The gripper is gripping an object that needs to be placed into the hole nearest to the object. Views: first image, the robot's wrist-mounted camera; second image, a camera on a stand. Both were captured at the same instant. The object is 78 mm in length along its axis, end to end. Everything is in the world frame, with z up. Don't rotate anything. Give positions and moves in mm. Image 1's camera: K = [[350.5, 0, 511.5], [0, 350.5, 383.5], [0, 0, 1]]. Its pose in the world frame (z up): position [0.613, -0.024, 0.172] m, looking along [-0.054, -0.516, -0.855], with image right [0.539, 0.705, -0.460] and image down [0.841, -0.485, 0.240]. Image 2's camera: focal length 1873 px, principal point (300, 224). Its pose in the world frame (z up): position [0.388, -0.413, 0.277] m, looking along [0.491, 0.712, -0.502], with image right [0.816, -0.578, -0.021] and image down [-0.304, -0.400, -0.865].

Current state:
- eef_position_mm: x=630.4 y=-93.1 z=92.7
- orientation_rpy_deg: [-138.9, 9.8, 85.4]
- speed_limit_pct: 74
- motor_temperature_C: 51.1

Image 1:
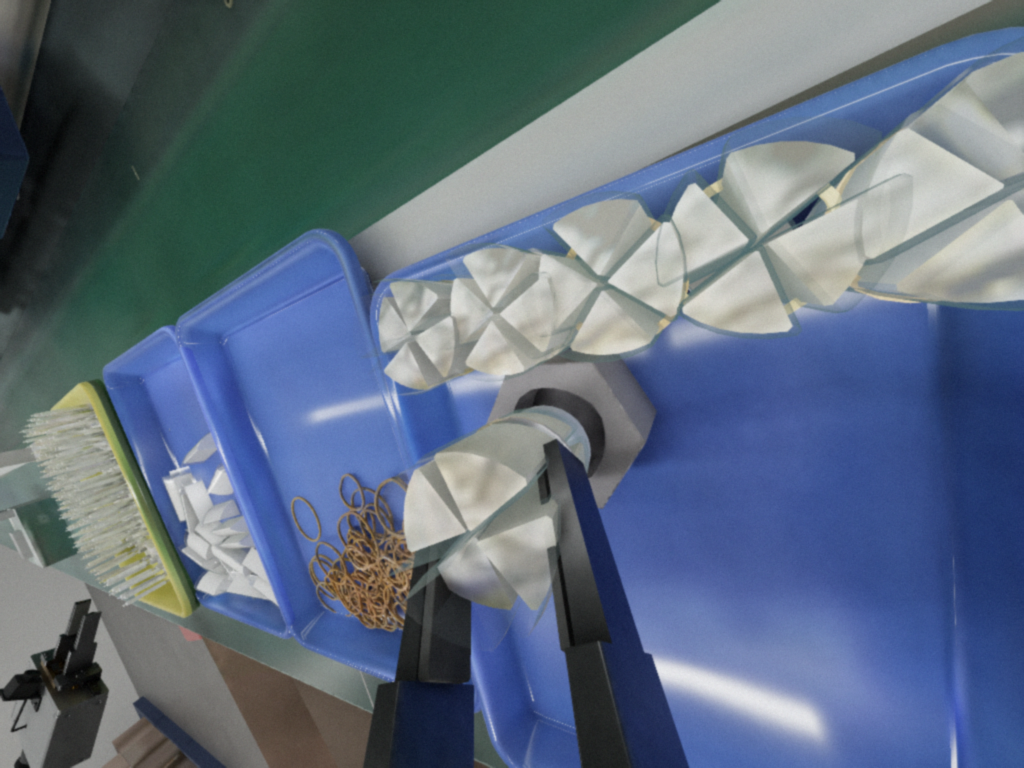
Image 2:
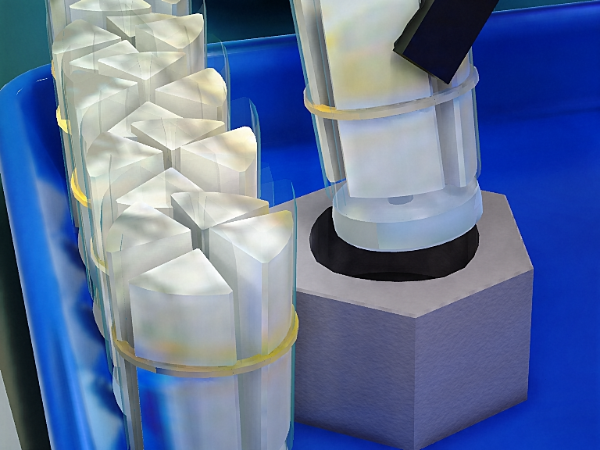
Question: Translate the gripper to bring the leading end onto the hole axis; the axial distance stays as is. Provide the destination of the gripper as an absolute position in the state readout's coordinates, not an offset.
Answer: x=628.5 y=-89.6 z=92.7
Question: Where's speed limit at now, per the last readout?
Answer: 74%
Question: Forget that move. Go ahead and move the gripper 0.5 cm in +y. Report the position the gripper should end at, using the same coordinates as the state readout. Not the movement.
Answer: x=630.4 y=-88.1 z=92.7
